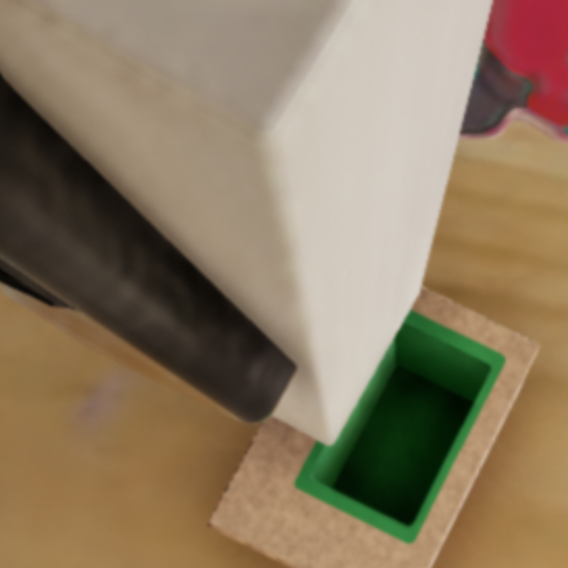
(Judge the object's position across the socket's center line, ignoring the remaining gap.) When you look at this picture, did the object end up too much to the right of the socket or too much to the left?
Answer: left
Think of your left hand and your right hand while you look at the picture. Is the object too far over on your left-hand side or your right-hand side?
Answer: It's too far over on the left-hand side.
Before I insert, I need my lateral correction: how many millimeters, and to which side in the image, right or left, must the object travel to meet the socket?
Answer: 7 mm, right
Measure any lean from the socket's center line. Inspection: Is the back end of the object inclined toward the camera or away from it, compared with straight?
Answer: The back end is inclined 4° toward the camera.
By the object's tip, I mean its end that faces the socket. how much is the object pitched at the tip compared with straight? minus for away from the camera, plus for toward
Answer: -4°
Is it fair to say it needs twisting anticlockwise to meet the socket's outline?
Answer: Yes
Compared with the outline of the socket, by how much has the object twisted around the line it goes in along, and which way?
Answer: Clockwise, 2°.
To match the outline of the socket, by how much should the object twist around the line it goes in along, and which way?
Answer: Anticlockwise, 2°.
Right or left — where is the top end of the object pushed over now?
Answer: It is pushed over to the right.
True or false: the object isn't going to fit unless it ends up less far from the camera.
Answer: True
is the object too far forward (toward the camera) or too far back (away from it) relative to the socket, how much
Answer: too far back, 11 mm
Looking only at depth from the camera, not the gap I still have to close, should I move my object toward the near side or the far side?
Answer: Toward the near side.
